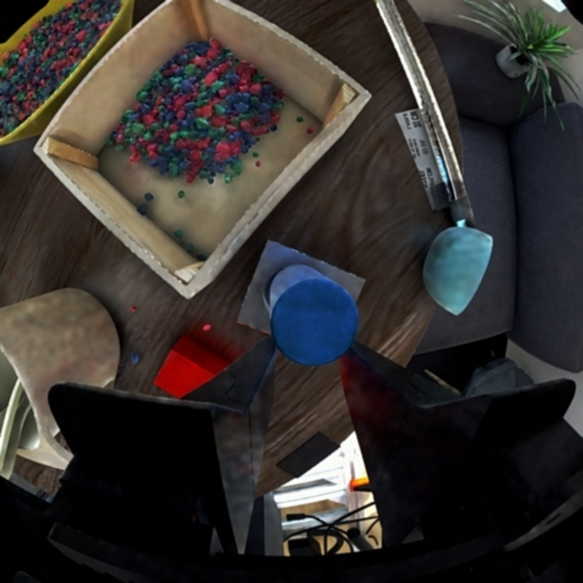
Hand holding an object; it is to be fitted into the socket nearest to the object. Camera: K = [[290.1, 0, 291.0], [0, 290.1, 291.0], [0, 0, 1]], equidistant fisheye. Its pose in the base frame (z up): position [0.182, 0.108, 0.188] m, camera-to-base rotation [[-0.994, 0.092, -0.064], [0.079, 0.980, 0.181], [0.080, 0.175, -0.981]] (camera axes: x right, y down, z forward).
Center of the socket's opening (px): (292, 295)
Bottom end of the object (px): (298, 292)
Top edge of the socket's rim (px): (292, 266)
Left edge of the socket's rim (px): (263, 295)
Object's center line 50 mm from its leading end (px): (312, 316)
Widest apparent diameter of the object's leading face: 56 px
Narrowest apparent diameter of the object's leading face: 55 px
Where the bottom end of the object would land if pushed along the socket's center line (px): (297, 291)

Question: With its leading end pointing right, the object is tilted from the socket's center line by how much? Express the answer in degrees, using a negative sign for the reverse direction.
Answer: 0.3

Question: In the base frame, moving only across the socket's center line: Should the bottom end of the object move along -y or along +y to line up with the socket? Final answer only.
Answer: +y

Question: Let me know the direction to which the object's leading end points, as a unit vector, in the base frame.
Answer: [0.00, 0.01, -1.00]

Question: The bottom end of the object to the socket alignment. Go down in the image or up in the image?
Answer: Down

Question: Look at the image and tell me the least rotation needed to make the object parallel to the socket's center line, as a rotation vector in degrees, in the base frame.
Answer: [-1, 0, 0]

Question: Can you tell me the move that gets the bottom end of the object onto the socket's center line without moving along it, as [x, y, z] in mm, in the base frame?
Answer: [3.2, 1.6, 0.0]

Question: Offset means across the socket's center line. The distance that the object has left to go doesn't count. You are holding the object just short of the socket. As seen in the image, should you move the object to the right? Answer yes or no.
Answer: No

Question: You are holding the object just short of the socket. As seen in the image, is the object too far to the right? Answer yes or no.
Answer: Yes

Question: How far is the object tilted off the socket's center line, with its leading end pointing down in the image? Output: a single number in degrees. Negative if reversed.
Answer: 0.6
